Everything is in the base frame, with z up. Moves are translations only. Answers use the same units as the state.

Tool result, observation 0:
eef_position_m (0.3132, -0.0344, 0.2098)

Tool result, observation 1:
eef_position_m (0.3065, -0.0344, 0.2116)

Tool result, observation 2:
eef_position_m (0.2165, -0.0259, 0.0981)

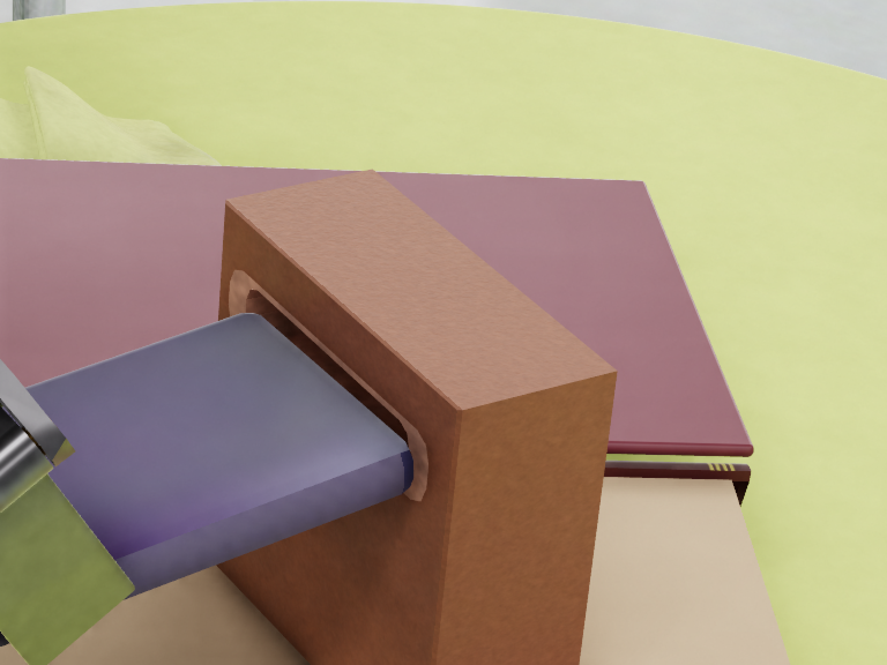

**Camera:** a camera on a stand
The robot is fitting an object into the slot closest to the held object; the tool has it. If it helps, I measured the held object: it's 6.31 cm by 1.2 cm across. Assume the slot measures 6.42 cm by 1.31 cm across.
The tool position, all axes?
(0.2165, -0.0259, 0.0981)
